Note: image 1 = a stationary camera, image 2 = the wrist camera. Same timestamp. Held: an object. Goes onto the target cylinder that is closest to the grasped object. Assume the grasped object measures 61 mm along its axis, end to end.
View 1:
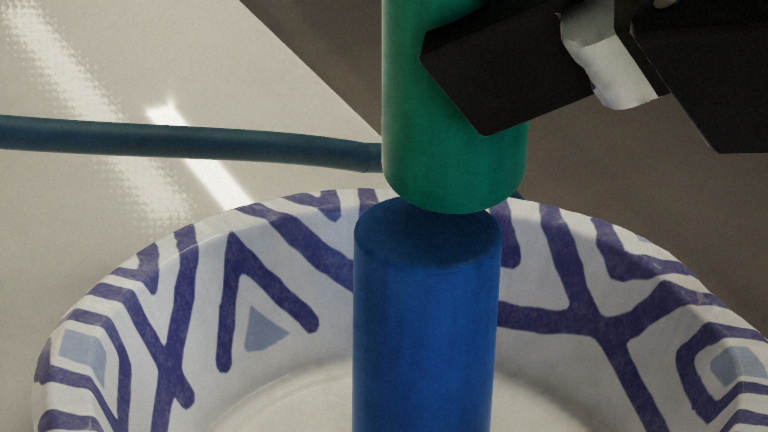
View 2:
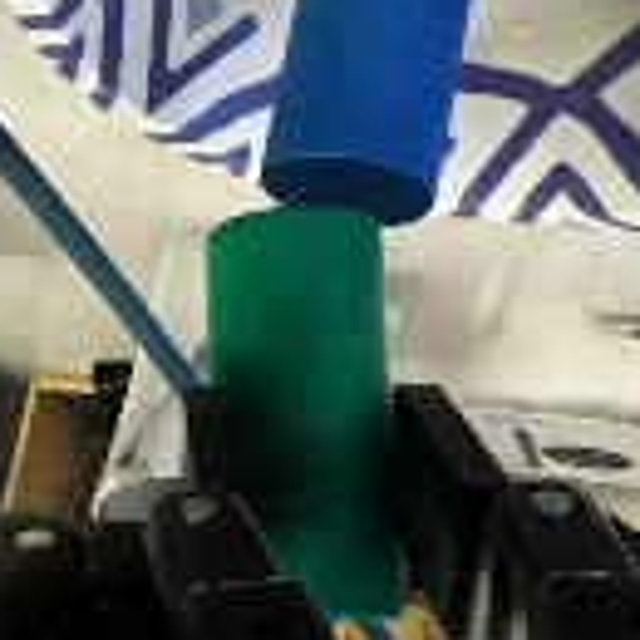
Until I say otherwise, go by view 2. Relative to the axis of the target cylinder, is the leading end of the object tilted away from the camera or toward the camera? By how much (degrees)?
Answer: 0°
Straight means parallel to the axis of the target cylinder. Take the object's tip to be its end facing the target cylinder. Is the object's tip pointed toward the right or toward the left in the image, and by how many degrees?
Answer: Toward the left, 14°
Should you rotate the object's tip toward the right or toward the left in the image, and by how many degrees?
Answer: Toward the right, 14°
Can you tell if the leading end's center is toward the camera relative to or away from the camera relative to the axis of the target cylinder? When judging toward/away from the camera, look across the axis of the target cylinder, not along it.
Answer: Toward
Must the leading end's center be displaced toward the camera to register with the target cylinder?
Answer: No
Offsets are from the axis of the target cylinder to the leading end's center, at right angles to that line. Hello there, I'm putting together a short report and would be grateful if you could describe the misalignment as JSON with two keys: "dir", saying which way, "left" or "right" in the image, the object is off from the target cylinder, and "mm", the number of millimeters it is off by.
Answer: {"dir": "left", "mm": 7.2}
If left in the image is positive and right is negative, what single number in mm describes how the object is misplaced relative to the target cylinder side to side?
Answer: +7.2 mm
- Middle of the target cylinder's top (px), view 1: (428, 228)
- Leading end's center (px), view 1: (453, 166)
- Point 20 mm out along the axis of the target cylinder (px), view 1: (430, 138)
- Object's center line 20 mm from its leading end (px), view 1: (456, 88)
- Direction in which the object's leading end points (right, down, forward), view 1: [0.00, 0.72, 0.70]
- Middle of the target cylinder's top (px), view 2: (344, 196)
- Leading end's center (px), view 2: (291, 235)
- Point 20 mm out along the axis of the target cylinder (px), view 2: (322, 310)
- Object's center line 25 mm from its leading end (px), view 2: (298, 387)
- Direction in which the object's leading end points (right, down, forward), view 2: [-0.02, -0.98, 0.21]
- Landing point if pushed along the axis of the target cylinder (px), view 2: (303, 177)
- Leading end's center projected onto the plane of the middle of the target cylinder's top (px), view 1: (451, 210)
